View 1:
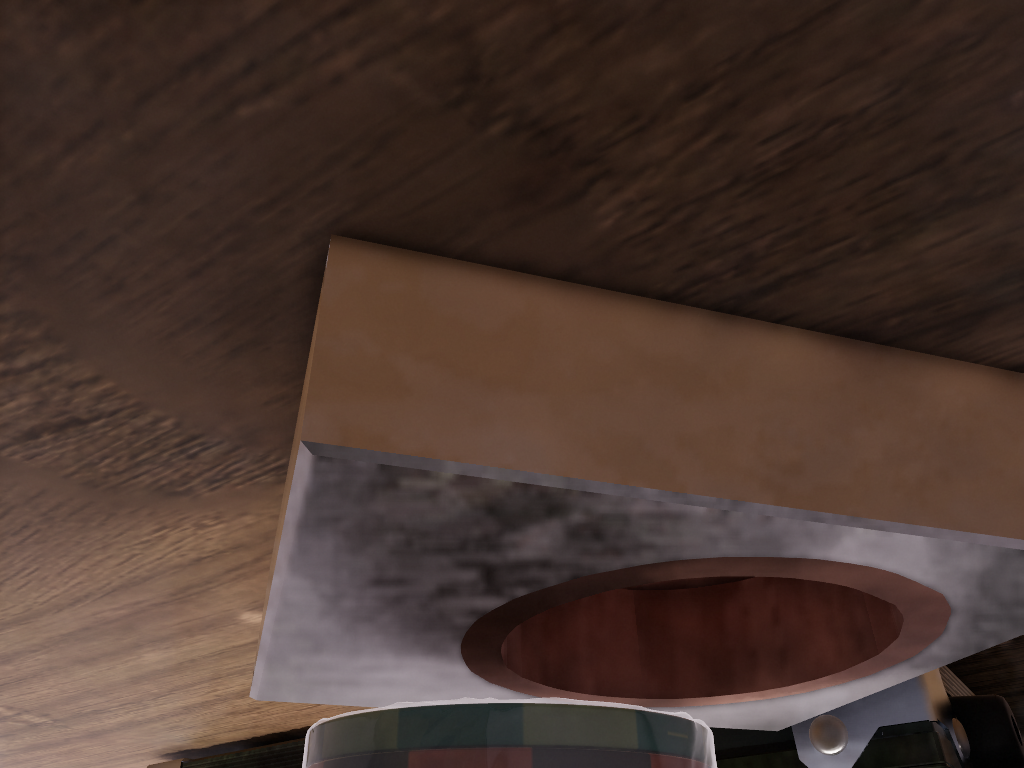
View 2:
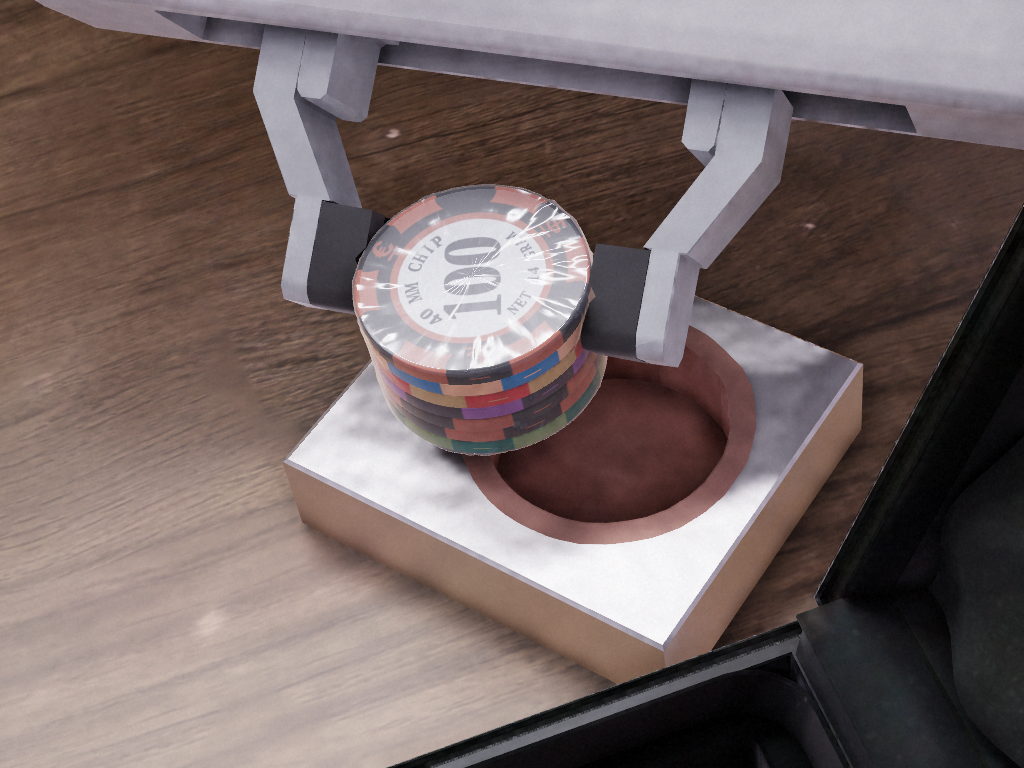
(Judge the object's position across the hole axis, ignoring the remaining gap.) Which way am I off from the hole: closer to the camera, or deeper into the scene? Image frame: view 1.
Closer to the camera.
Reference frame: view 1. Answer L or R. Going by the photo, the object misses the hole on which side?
L
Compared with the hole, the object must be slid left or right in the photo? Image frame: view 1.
Right
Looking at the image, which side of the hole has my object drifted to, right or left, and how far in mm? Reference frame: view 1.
Left, 20.6 mm
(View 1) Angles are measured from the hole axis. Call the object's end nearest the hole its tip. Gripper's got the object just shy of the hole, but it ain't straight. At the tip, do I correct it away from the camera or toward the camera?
Away
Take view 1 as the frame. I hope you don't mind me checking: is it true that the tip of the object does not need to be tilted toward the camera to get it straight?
Yes
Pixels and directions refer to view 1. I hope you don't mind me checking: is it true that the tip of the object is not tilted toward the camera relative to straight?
No
